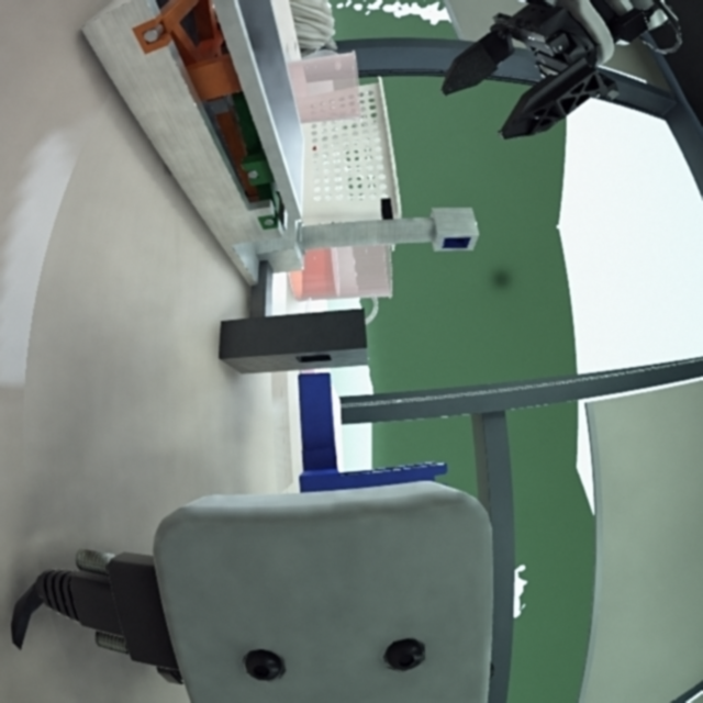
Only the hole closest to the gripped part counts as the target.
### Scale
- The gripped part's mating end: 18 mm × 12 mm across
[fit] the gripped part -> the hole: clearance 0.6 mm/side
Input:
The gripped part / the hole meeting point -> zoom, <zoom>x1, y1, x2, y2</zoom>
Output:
<zoom>230, 350, 390, 510</zoom>
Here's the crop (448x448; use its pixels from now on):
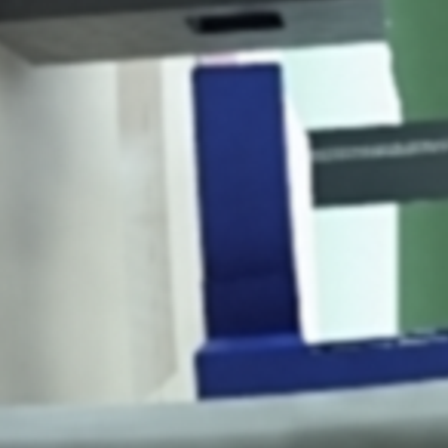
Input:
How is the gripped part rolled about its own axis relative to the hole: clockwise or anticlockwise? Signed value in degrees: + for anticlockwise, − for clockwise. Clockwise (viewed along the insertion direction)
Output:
-7
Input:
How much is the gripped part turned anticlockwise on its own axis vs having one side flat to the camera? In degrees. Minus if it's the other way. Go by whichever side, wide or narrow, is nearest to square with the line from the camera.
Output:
1
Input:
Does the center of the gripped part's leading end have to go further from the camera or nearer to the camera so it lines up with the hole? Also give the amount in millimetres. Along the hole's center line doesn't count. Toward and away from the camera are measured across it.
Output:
Can't tell exactly from this view: somewhere between 5 mm nearer and 5 mm further. I'd look again from closer, or from another side.
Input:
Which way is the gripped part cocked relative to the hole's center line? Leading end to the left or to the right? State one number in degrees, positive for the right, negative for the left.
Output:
-1
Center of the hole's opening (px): [235, 23]
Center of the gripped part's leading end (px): [236, 68]
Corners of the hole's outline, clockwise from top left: [181, 17], [278, 10], [286, 28], [195, 35]
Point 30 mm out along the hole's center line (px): [240, 172]
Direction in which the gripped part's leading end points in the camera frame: [-0.08, -0.96, 0.26]
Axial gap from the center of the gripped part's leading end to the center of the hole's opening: 9 mm
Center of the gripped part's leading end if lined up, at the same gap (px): [236, 68]
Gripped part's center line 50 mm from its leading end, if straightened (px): [247, 323]
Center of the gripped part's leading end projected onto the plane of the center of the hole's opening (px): [235, 23]
